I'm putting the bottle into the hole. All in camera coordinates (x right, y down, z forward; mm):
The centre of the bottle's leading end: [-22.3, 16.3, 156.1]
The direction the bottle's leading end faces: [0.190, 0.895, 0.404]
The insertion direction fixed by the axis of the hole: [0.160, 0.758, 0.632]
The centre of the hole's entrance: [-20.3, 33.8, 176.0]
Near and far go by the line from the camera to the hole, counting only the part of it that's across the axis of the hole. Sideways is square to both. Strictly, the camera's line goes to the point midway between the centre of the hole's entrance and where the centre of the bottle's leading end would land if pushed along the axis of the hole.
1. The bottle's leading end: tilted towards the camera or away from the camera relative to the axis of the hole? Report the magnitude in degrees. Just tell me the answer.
towards, 15°
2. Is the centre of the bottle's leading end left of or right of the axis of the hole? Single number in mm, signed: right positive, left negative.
0.6
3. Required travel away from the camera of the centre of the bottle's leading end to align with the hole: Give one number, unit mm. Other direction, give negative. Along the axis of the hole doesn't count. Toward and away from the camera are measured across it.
4.6
